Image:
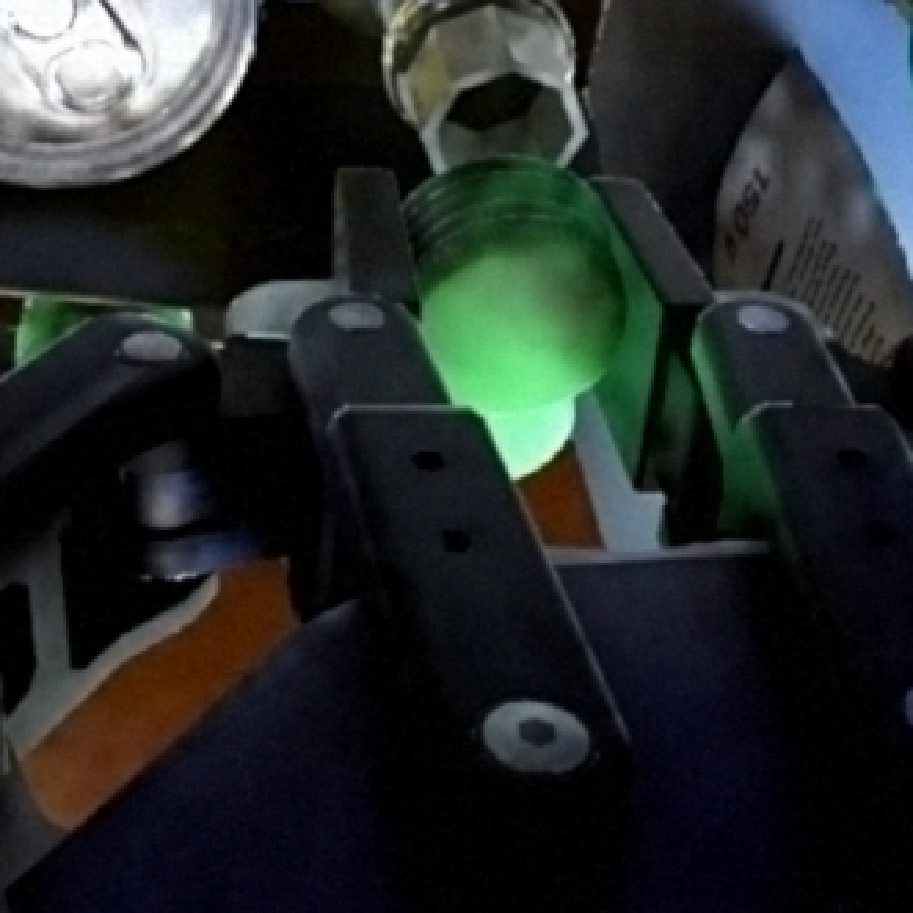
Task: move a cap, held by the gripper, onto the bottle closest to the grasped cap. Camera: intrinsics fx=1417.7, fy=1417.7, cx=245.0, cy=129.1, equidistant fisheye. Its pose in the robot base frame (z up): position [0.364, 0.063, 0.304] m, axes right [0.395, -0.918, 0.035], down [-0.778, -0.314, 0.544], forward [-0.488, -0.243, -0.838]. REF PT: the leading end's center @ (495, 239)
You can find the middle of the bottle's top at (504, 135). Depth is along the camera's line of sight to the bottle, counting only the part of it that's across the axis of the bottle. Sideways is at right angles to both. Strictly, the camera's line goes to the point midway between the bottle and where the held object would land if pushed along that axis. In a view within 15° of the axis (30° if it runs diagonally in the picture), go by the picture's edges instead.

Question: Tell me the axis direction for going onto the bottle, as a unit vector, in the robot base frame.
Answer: [0.00, 0.00, -1.00]
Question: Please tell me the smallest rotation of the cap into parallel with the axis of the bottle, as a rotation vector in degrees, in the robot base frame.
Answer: [3, 2, 0]
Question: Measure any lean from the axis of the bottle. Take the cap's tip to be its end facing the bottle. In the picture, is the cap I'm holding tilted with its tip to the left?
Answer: No
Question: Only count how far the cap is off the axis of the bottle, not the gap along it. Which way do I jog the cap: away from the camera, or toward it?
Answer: toward
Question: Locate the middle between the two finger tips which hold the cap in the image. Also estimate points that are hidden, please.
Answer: (482, 242)
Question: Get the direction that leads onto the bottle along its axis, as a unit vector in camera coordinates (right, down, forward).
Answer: [-0.04, -0.54, 0.84]
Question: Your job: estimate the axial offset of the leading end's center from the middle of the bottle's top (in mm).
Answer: 13.7
